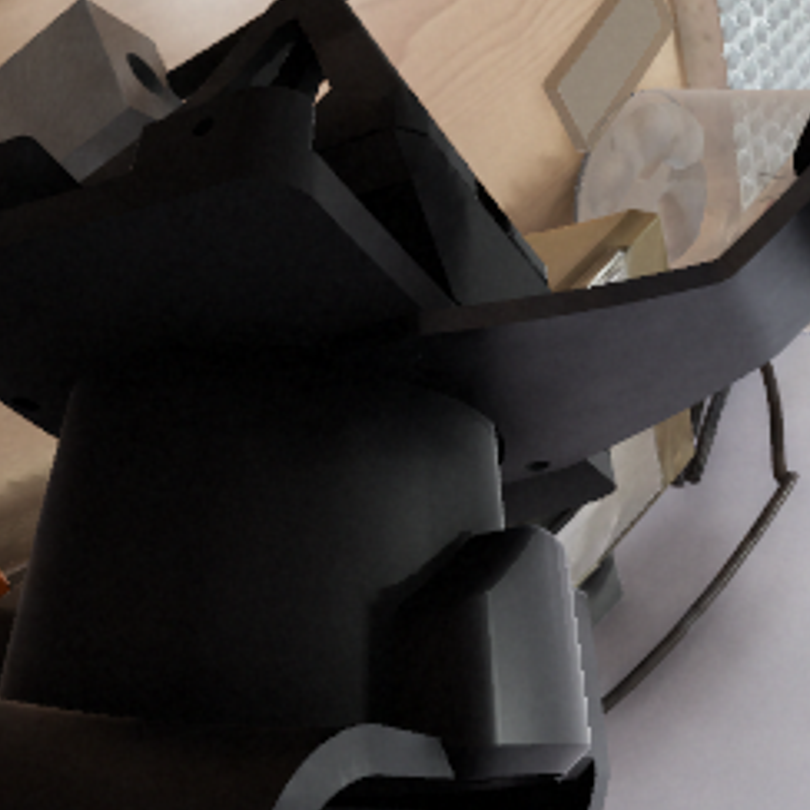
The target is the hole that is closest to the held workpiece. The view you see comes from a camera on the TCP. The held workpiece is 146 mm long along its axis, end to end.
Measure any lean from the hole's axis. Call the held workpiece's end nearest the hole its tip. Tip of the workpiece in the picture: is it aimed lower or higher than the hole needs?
higher
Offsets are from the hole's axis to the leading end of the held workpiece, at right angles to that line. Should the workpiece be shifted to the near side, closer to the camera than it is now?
Yes
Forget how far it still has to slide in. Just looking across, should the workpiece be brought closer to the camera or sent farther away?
closer
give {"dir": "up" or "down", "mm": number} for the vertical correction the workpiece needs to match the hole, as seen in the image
{"dir": "up", "mm": 6}
